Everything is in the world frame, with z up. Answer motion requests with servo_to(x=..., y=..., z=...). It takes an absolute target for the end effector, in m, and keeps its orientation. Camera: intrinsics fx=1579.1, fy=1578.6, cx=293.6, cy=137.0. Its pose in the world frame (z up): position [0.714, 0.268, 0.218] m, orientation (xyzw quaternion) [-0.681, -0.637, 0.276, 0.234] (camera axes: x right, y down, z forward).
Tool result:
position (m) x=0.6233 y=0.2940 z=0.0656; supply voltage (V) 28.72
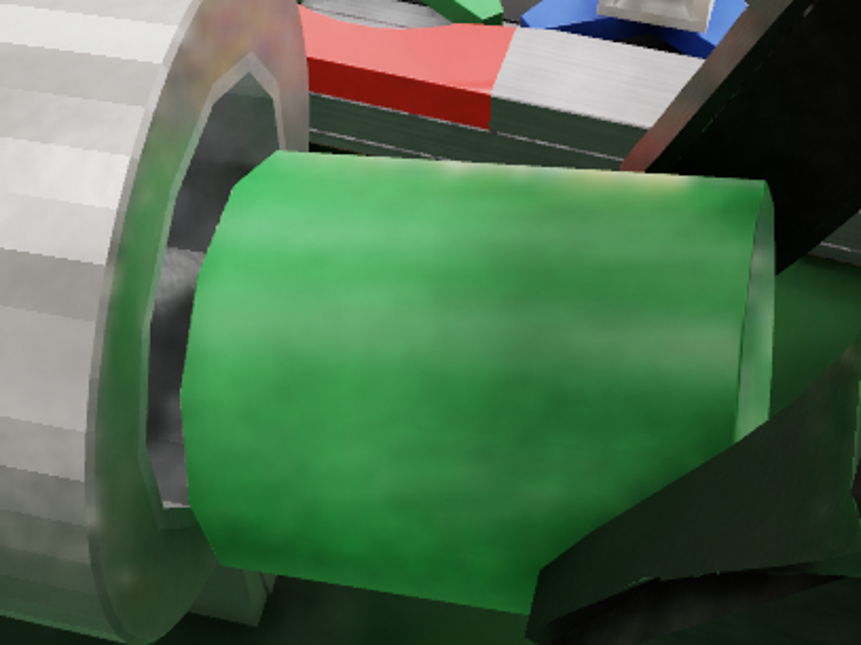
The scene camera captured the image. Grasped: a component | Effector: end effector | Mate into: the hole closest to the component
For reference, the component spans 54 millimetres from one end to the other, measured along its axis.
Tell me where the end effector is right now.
x=0.6233 y=0.2940 z=0.0656

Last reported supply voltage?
28.72 V
